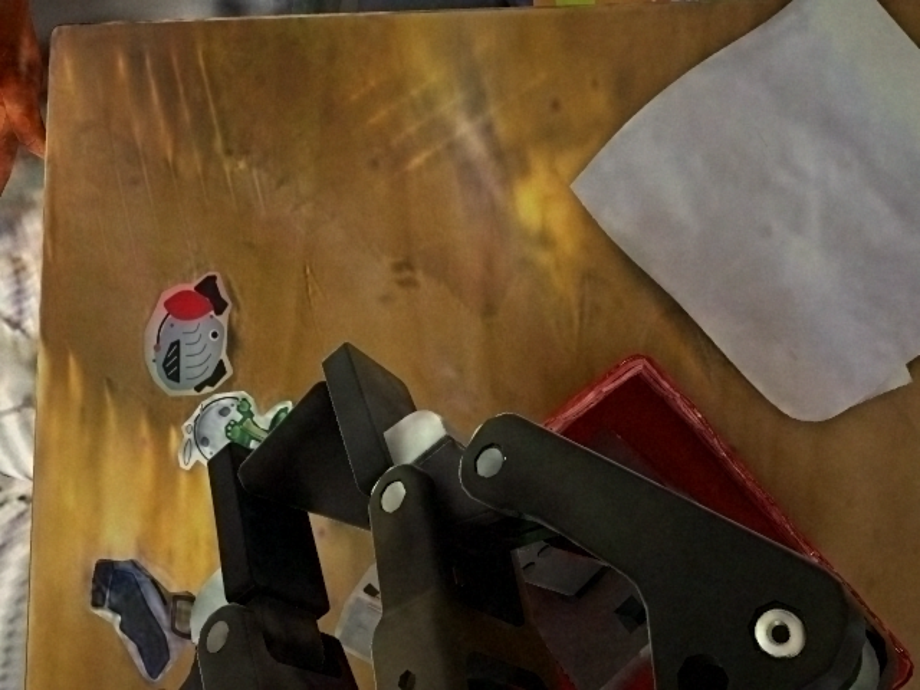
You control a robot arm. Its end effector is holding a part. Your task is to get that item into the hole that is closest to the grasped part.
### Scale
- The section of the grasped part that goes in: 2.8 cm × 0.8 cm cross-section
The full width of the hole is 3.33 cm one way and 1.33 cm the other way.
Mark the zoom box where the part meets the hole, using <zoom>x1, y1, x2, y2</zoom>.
<zoom>500, 470, 670, 640</zoom>
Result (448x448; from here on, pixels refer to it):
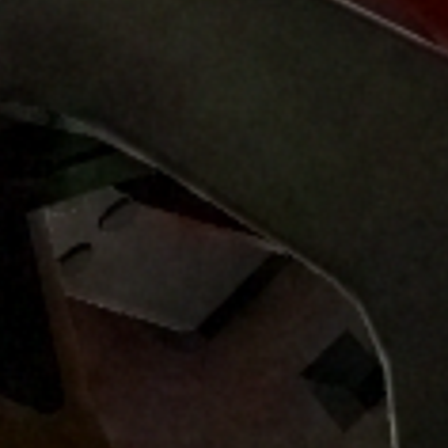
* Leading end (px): [243, 249]
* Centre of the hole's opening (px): [235, 247]
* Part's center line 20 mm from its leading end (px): [184, 223]
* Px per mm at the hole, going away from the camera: 7.0
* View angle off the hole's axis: 21°
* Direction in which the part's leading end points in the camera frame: [0.51, 0.38, 0.77]
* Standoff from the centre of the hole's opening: 4 mm
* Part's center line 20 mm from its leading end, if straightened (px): [190, 227]
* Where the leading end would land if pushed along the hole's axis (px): [254, 253]
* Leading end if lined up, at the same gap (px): [225, 243]

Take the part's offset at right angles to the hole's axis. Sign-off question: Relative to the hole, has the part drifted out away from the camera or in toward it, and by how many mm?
In toward the camera, 3 mm

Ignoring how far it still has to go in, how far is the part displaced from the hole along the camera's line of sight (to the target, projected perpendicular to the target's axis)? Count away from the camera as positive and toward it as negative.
-3 mm

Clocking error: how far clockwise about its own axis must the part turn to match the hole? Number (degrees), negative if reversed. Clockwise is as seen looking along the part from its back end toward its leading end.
1

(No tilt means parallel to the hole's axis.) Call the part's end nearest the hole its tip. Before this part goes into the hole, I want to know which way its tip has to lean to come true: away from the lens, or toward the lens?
Away from the lens
